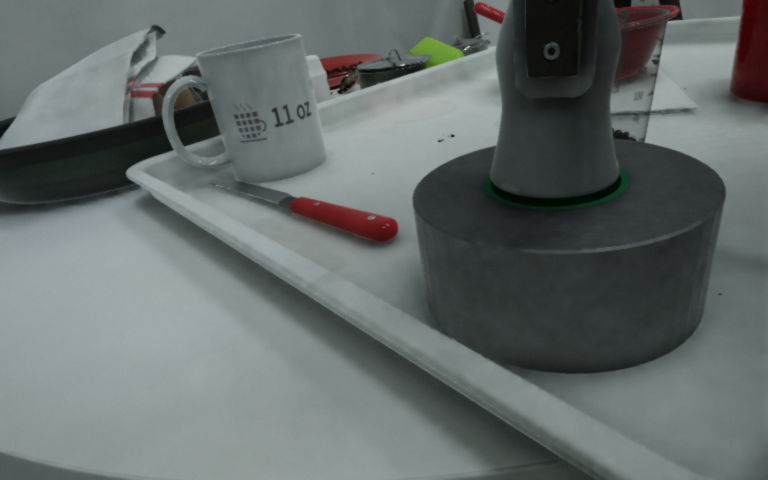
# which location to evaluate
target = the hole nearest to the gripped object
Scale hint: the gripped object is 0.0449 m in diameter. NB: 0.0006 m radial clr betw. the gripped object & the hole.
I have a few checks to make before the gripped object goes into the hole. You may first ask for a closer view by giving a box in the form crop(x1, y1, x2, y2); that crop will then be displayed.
crop(430, 40, 670, 280)
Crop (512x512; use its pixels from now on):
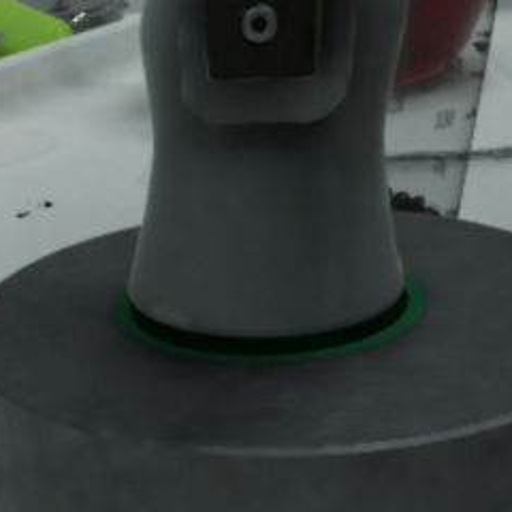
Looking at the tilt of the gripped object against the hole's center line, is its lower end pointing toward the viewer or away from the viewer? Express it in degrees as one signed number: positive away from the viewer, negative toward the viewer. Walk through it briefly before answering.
If it were straight, the gripped object would be seen about 68° from end-on
It's seen about 68° from end-on
Its rear end leans 68 - 68 = 0°
Answer: 0
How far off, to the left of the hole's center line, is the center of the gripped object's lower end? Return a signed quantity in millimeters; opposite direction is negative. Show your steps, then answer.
Lower end at (260, 285), hole at (263, 299)
Gap along the axis ≈ 2.9 mm
Pushed straight in, it lands at (260, 301)
Its miss has a component of 2.8 px to the left
Scale that way ≈ 6.03 px/mm
Offset = 2.8 / 6.03 = 0.5 mm
Answer: 0.5
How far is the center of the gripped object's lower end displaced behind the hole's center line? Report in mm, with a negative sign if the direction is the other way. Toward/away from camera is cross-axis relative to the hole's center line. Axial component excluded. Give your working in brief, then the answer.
Lower end at (260, 285), hole at (263, 299)
Gap along the axis ≈ 2.9 mm
Pushed straight in, it lands at (260, 301)
Its miss has a component of 1.5 px toward the viewer
Scale that way ≈ 2.17 px/mm
Offset = 1.5 / 2.17 = 0.7 mm
Answer: -0.7
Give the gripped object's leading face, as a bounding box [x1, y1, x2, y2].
[128, 241, 403, 338]
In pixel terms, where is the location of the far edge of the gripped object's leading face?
(260, 242)
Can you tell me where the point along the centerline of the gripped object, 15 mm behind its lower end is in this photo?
(262, 201)
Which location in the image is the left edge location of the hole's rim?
(129, 304)
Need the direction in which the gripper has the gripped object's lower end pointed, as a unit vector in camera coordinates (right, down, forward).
[0.14, 0.87, 0.47]
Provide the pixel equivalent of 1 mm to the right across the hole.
6.0
